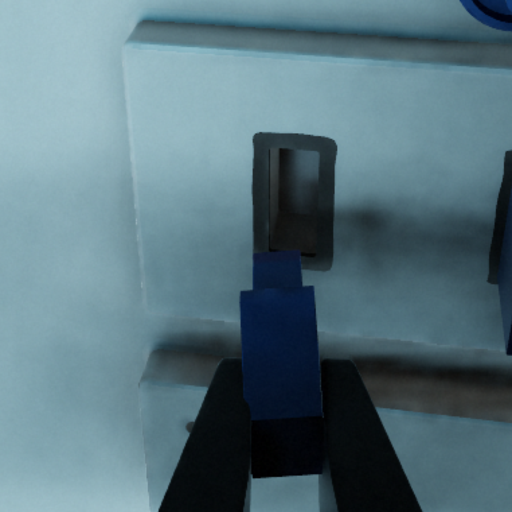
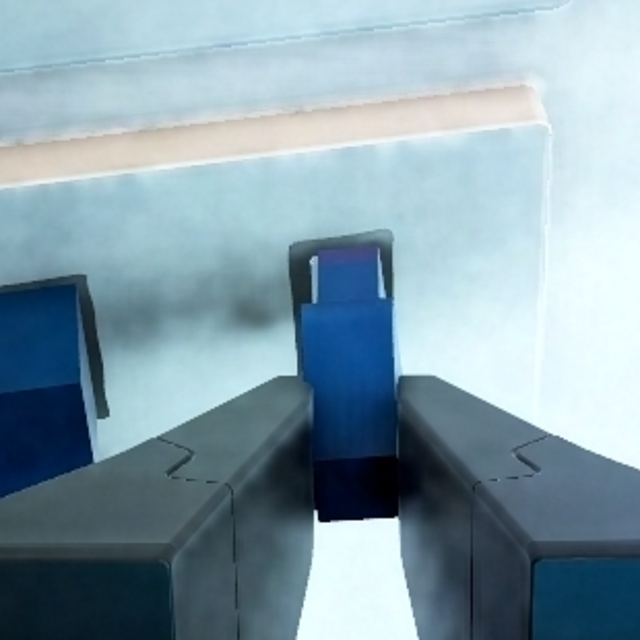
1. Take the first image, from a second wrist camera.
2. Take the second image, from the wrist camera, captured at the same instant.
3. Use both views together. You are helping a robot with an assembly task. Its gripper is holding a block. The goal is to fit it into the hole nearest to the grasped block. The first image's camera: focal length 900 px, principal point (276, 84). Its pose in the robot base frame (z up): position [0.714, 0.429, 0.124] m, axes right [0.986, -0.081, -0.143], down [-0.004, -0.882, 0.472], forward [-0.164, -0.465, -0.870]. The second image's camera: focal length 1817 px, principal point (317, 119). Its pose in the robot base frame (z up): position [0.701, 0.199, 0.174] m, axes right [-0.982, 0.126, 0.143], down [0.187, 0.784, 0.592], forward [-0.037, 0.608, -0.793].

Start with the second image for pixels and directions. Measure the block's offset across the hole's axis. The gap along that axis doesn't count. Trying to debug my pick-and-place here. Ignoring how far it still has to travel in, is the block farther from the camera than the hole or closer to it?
Closer

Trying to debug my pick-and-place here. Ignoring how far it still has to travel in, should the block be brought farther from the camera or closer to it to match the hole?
Farther

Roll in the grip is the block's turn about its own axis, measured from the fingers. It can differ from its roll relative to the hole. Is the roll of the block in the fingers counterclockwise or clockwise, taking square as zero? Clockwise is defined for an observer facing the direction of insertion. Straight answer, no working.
Counterclockwise

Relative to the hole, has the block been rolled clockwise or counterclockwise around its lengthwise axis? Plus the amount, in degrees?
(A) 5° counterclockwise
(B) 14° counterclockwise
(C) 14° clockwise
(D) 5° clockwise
A

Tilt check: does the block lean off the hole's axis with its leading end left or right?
Right

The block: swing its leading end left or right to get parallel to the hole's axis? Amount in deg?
9° left
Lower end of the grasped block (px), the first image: (281, 302)
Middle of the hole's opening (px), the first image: (293, 204)
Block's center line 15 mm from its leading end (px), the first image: (284, 379)
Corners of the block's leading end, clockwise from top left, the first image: (252, 252), (300, 249), (308, 349), (263, 352)
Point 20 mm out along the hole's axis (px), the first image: (273, 294)
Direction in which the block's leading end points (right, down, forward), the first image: [-0.02, -0.45, 0.89]
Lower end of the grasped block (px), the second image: (357, 307)
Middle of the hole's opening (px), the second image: (343, 313)
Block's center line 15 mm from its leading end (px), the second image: (357, 407)
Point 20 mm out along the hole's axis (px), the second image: (371, 434)
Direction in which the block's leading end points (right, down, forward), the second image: [0.02, -0.63, 0.78]
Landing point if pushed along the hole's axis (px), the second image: (343, 249)
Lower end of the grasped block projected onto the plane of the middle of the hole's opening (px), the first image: (290, 257)
